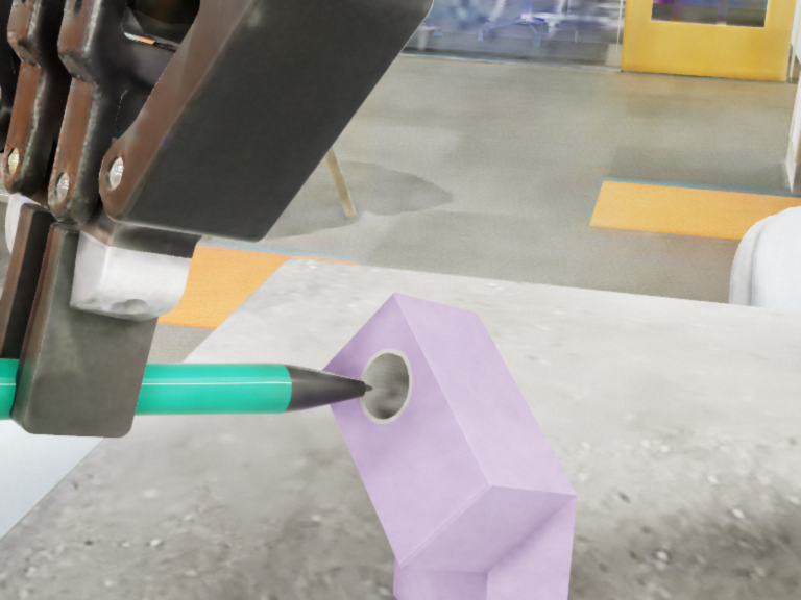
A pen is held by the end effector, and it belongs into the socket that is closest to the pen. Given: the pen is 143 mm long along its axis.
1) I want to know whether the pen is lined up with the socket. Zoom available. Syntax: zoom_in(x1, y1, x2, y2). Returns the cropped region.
zoom_in(240, 280, 430, 470)
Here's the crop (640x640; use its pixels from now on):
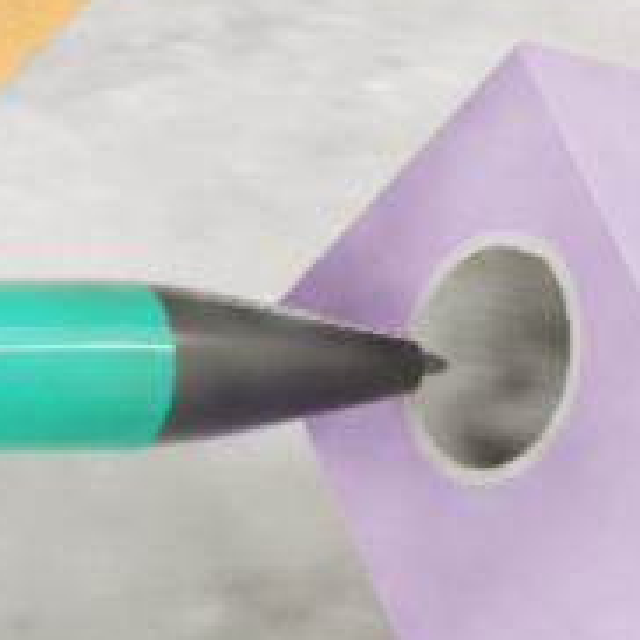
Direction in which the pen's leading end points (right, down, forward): [0.80, 0.04, 0.60]
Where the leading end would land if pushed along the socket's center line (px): [462, 367]

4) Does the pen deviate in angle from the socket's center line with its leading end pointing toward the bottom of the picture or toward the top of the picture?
Up

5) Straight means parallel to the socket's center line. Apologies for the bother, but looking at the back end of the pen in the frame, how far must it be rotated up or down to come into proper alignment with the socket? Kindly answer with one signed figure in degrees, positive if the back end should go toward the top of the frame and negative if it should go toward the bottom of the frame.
+8°

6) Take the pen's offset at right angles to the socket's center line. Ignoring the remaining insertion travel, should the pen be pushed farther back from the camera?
No.
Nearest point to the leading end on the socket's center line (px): [473, 351]

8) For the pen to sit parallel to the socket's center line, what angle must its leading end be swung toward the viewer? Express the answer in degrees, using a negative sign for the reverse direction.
-7
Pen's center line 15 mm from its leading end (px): [252, 365]
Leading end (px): [444, 364]
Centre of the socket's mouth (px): [491, 354]
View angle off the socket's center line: 46 deg
